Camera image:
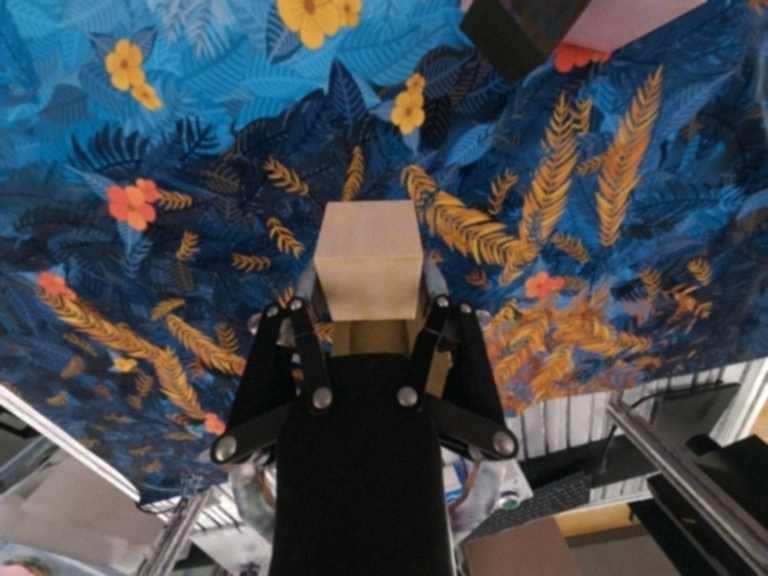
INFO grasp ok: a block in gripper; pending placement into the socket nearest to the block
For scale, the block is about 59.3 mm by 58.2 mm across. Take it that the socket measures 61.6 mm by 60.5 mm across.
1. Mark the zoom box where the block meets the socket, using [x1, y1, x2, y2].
[250, 150, 480, 380]
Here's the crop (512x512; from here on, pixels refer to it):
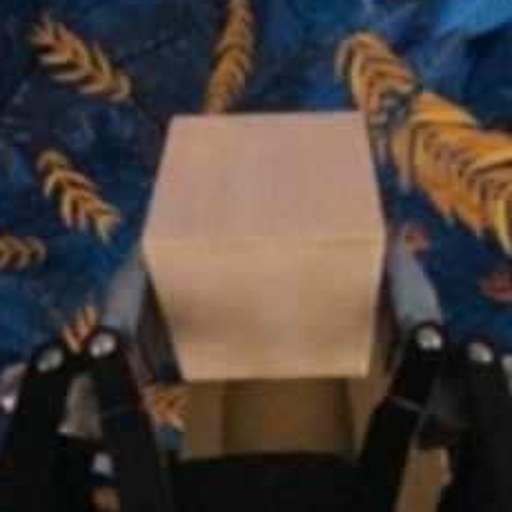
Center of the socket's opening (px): (286, 419)
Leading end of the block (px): (276, 310)
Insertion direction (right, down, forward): [0.01, 0.65, 0.76]
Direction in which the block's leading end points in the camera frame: [0.02, 0.65, 0.76]
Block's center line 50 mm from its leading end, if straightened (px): (268, 198)
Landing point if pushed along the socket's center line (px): (282, 408)
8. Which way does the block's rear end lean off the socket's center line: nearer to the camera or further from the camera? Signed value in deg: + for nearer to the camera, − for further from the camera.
-0.4
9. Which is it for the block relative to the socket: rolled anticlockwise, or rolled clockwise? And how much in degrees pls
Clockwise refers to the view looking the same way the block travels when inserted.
Clockwise, 1.6°
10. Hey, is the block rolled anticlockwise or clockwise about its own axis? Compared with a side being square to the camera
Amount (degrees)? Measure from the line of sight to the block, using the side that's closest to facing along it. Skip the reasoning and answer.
Clockwise, 3.8°
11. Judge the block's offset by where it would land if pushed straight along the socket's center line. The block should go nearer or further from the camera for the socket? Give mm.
Nearer, 5.7 mm.
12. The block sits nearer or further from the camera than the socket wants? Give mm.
Further, 5.7 mm.
